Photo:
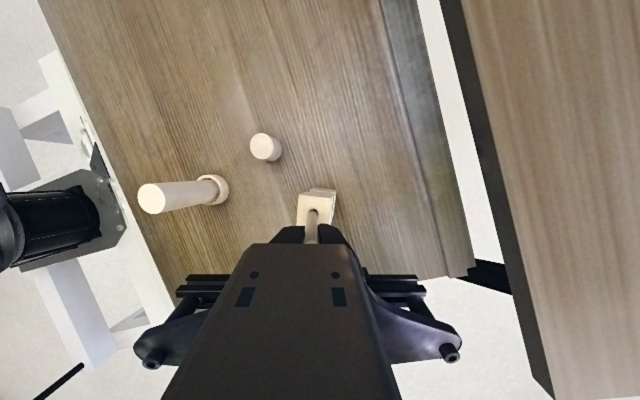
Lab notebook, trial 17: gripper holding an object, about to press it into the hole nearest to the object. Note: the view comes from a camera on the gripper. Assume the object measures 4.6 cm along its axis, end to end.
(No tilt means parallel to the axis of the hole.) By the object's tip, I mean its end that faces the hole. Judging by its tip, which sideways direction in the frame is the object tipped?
Left

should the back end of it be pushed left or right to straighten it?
left

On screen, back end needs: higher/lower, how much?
Higher, 8°

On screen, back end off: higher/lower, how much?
Lower, 8°

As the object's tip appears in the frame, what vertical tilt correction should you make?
Tip tilted down
